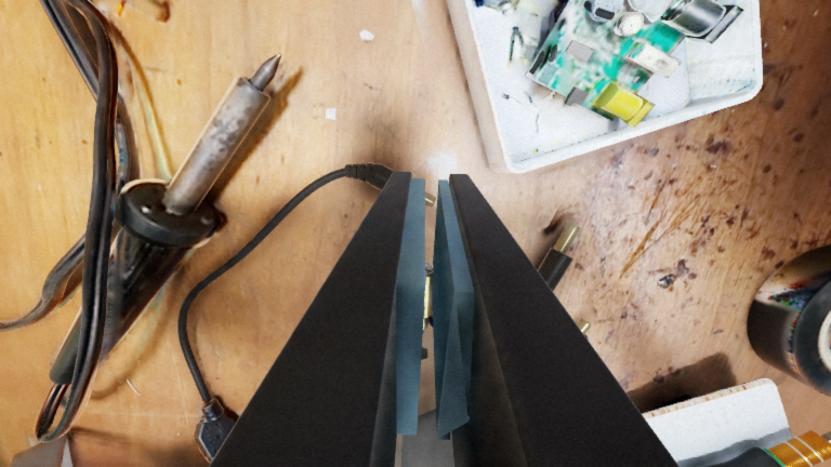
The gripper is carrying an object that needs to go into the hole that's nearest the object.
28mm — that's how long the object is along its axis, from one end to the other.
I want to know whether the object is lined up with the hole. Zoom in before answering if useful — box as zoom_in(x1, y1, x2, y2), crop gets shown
zoom_in(350, 250, 510, 410)
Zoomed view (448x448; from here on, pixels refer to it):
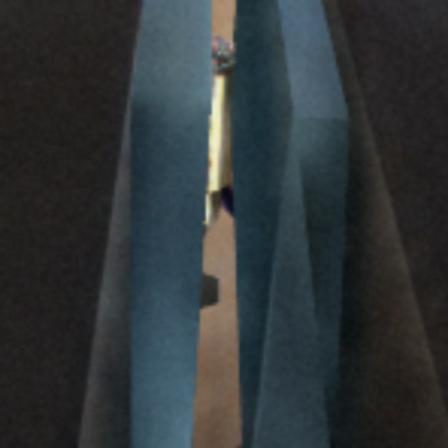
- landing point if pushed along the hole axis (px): x=204, y=255
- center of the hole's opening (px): x=187, y=288
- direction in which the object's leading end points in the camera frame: [-0.01, 0.78, 0.63]
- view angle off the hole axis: 54°
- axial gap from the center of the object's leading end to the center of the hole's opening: 3 mm
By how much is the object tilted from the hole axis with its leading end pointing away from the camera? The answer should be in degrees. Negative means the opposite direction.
26
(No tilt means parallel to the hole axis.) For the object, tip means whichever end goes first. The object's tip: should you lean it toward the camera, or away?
toward
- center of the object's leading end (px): x=206, y=229
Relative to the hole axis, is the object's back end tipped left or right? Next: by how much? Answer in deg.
0°
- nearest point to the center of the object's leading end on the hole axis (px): x=188, y=260
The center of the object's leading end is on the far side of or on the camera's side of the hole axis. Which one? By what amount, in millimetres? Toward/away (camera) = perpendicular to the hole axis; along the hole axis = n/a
far side, 6 mm
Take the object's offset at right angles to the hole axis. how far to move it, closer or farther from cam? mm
closer, 6 mm
